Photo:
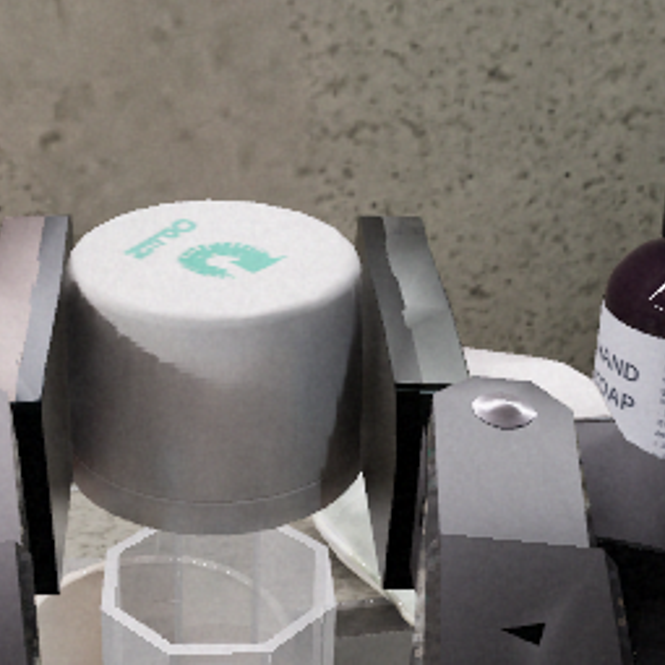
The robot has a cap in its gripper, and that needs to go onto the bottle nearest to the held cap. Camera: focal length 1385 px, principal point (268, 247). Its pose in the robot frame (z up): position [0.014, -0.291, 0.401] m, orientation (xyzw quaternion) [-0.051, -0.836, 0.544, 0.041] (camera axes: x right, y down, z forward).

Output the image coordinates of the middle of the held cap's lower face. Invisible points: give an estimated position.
(214, 447)
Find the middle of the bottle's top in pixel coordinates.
(218, 577)
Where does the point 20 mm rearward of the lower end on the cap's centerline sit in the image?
(214, 281)
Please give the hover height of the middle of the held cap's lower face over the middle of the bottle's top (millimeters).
15.4 mm
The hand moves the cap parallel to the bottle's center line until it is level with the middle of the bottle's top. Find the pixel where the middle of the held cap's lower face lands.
(215, 563)
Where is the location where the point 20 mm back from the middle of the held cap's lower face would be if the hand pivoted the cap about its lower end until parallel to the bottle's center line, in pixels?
(214, 279)
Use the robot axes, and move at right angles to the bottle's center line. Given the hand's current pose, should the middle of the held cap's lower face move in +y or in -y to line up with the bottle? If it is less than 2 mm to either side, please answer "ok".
+y
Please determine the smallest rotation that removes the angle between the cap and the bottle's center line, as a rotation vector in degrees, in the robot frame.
[1, 0, 0]
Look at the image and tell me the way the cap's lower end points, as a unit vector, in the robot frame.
[0.00, -0.01, -1.00]
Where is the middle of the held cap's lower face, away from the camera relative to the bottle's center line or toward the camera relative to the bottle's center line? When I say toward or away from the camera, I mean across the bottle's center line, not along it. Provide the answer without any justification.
Away
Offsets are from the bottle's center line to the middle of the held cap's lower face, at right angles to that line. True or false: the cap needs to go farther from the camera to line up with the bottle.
False
